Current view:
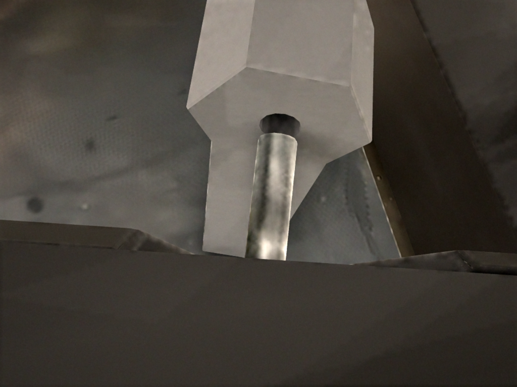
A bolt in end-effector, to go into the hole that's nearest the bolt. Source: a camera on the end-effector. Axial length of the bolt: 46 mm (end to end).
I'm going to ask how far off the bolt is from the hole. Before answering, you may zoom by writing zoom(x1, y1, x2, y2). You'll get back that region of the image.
zoom(190, 70, 400, 280)
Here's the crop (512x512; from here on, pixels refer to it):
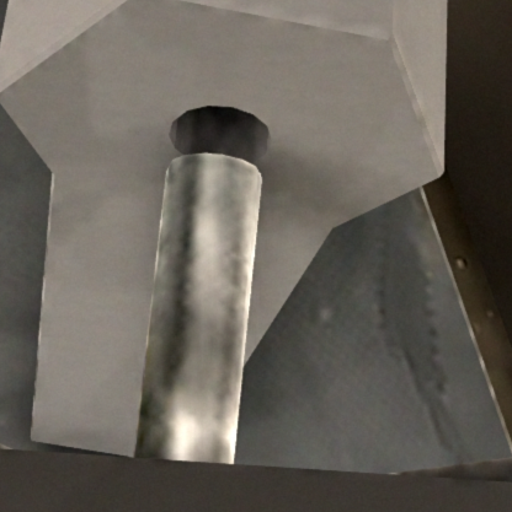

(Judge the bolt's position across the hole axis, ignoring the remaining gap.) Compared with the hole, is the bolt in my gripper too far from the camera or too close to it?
It's too far from the camera.

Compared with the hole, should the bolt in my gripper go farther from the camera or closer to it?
It should go closer to the camera.
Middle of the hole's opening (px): [220, 137]
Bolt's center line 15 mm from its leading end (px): [196, 341]
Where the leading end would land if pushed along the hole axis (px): [217, 142]

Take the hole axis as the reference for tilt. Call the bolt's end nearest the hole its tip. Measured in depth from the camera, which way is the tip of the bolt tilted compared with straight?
Toward the camera
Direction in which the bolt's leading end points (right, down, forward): [0.11, -0.96, 0.25]
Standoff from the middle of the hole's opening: 2.5 mm

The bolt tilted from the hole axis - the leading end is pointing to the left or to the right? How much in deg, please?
0°

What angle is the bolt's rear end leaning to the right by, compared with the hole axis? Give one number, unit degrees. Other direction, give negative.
0
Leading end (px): [214, 167]
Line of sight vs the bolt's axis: 70°
